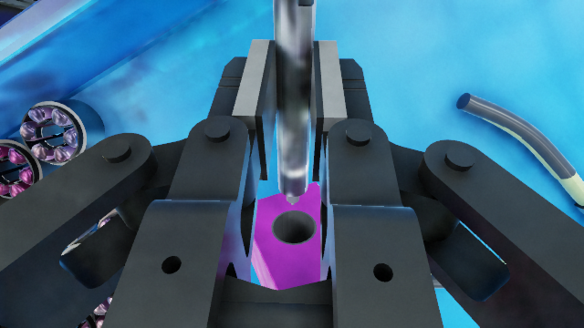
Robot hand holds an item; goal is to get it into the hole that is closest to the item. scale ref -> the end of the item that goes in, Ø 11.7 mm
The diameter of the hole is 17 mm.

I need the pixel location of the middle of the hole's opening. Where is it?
(294, 226)
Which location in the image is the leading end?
(292, 204)
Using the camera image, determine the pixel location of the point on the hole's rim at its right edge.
(315, 226)
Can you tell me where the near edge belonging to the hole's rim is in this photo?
(294, 243)
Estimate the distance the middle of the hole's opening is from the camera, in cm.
13.8 cm
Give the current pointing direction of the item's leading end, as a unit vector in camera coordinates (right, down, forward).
[0.00, 0.78, 0.63]
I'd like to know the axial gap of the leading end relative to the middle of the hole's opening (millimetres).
5.0 mm
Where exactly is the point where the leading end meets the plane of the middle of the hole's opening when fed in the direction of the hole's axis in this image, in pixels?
(292, 212)
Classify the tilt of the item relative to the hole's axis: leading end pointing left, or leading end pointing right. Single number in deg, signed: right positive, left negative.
-1
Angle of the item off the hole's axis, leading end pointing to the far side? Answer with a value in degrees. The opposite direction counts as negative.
1
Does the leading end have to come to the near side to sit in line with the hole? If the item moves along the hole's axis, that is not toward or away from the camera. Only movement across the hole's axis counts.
yes
